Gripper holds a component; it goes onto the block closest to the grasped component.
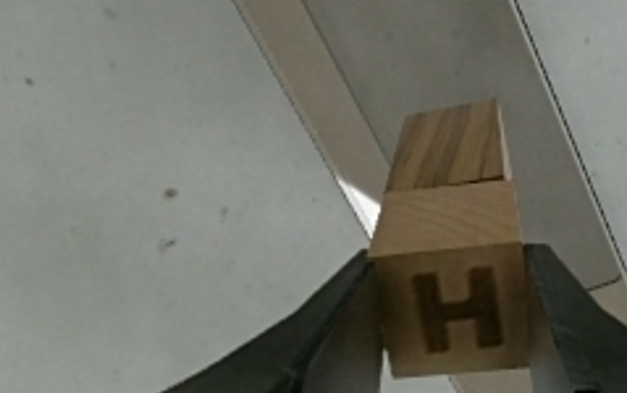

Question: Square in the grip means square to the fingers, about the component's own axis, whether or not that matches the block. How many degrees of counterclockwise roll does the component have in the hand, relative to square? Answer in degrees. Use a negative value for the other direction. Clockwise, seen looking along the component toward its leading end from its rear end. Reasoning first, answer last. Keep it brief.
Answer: Across its leading end, its midline runs from (394, 249) to (519, 236)
Square in the fingers, that would run from (393, 243) to (519, 241)
So it's rolled about 6° counterclockwise
Answer: 6
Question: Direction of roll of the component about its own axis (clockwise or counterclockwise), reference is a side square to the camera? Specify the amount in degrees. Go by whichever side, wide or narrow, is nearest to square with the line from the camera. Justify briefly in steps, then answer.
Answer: Across its leading end, its midline runs from (394, 249) to (519, 236)
Square to the camera, that would run from (393, 239) to (519, 245)
So it's rolled about 10° counterclockwise
Answer: Counterclockwise, 10°
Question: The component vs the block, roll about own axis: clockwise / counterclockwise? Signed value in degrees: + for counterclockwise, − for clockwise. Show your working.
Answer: Across its leading end, its midline runs from (394, 249) to (519, 236)
Matched to the block, that would run from (395, 252) to (519, 232)
So it's rolled about 4° clockwise
Answer: -4
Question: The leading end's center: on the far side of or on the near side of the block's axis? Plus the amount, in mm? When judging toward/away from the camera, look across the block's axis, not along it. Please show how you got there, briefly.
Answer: Leading end at (456, 242), block at (455, 239)
Gap along the axis ≈ 4.2 mm
Pushed straight on, it lands at (456, 234)
Its miss has a component of 5.9 px to the near side
Scale that way ≈ 3.65 px/mm
Offset = 5.9 / 3.65 = 1.6 mm
Answer: Near side, 1.6 mm
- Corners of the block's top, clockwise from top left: (381, 196), (505, 174), (525, 281), (409, 299)
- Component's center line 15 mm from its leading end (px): (454, 276)
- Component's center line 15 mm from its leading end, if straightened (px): (454, 277)
